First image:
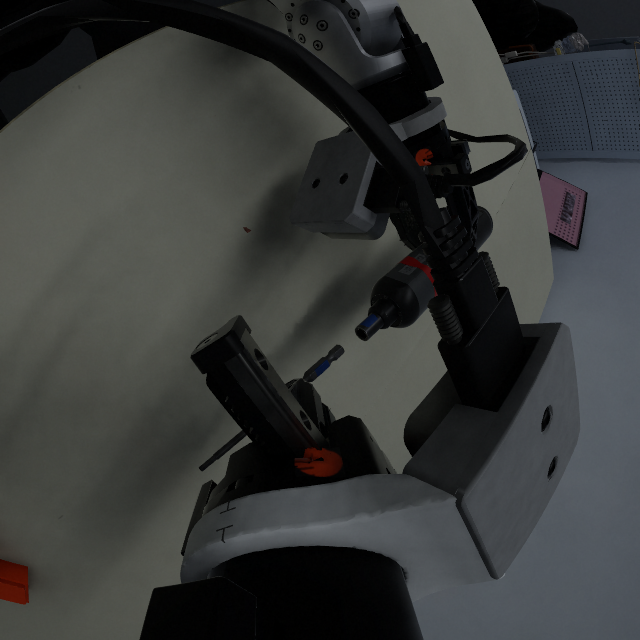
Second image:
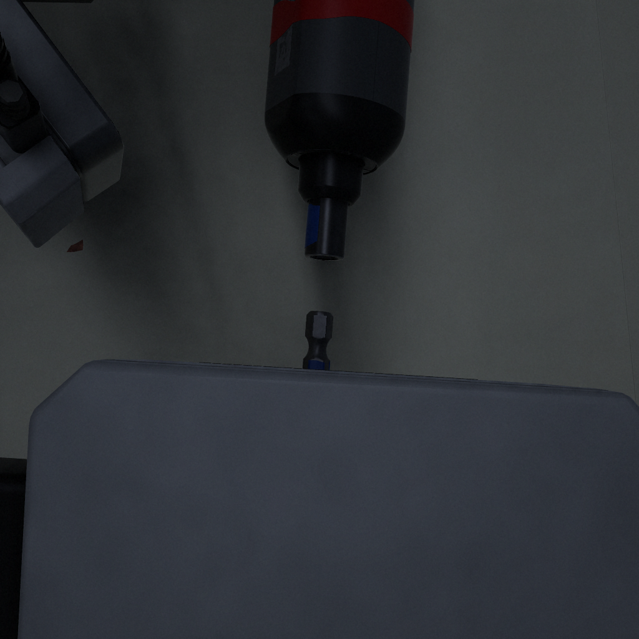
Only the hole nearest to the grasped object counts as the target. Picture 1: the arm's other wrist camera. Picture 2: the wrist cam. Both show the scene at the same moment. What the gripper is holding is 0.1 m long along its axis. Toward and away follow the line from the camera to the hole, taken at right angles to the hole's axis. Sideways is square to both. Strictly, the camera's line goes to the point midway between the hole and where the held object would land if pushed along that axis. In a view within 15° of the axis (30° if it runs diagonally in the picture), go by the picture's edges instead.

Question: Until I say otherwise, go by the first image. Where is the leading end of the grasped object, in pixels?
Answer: [341, 348]
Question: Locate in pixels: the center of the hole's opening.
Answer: [361, 334]
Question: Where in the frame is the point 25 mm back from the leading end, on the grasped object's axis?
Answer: [309, 376]
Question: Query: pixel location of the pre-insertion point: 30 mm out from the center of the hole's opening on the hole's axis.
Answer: [325, 366]
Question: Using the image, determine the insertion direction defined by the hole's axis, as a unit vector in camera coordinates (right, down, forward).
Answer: [0.69, -0.56, 0.47]
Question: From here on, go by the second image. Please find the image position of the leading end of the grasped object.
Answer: [320, 311]
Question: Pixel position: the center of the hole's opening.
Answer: [324, 258]
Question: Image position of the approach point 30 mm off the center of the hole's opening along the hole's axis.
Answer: [314, 374]
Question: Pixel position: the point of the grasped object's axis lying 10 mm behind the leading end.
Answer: [317, 349]
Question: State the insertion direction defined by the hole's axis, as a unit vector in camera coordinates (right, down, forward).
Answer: [0.08, -1.00, 0.05]
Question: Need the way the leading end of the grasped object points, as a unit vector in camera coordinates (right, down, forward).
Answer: [0.08, -1.00, 0.03]
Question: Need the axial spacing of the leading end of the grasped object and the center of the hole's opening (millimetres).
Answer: 13.6
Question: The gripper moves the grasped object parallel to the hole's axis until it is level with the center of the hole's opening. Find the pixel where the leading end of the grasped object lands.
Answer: [324, 260]
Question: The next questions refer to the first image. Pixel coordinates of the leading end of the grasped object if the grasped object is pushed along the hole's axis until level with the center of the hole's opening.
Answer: [356, 334]
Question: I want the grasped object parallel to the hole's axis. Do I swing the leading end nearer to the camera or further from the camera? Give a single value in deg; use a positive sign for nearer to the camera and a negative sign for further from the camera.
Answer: -1
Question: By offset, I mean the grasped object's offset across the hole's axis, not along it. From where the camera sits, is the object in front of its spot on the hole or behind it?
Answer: behind
